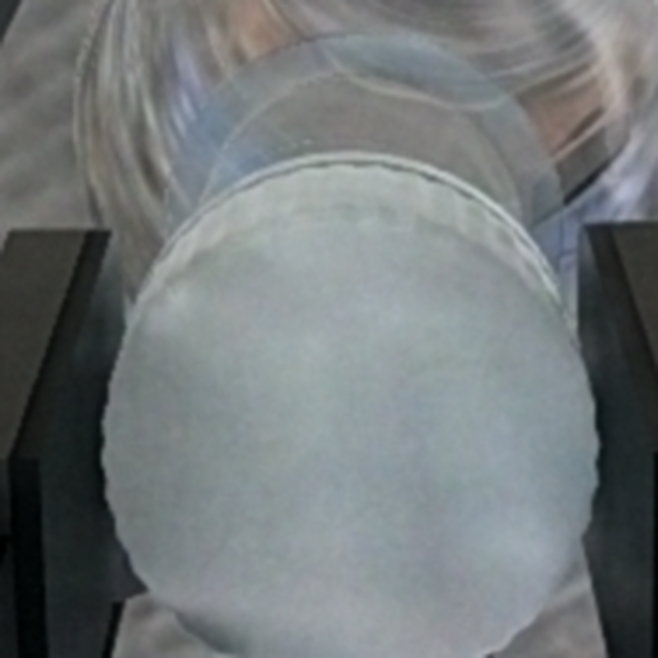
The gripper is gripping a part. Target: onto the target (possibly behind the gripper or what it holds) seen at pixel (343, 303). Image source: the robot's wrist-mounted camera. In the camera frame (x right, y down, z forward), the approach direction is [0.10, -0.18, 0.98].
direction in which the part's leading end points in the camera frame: [0.03, -0.04, 1.00]
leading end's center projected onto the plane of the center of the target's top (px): [367, 303]
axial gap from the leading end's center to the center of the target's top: 14.2 mm
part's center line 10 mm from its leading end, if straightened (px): [337, 448]
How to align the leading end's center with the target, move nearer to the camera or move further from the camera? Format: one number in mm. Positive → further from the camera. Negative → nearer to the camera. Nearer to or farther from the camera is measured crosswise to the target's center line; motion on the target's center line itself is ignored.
0.3
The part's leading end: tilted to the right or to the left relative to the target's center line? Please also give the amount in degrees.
left, 2°
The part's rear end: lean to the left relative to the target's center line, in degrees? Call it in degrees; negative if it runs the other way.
-2
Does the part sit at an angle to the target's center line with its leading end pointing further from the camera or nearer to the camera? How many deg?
further, 9°
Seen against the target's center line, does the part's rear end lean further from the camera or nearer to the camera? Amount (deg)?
nearer, 9°
